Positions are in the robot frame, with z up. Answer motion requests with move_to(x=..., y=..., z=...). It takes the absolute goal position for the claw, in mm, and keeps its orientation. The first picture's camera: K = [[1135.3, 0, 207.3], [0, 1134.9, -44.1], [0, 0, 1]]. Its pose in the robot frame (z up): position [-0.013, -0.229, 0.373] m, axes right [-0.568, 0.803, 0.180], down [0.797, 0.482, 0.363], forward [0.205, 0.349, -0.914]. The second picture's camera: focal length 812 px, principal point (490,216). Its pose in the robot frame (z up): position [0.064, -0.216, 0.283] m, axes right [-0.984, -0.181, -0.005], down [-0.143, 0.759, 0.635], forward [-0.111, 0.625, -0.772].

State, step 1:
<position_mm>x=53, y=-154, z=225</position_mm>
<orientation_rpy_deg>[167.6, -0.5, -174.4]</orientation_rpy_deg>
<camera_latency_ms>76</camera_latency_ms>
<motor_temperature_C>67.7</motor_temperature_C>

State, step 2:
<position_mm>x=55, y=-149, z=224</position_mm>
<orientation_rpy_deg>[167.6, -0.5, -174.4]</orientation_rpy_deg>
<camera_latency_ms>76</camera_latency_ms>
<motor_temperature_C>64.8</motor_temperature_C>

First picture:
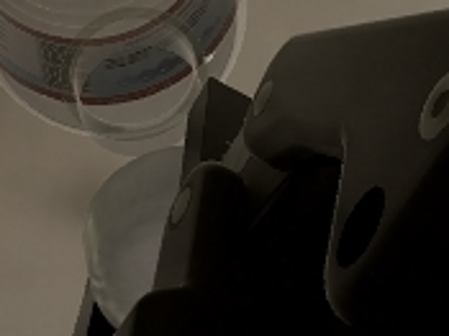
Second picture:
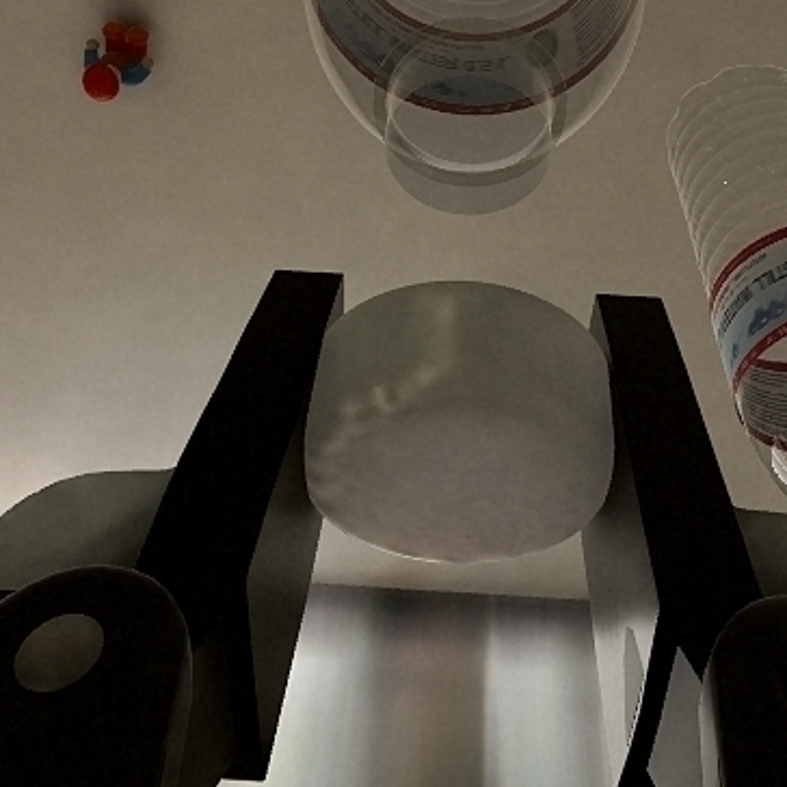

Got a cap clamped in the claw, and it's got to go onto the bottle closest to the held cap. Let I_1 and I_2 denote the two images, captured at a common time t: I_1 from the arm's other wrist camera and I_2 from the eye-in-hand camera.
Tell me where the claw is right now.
x=55, y=-149, z=224

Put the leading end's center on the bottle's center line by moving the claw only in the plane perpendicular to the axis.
move_to(x=55, y=-149, z=224)

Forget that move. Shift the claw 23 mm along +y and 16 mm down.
move_to(x=55, y=-126, z=208)

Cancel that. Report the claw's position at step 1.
x=53, y=-154, z=225
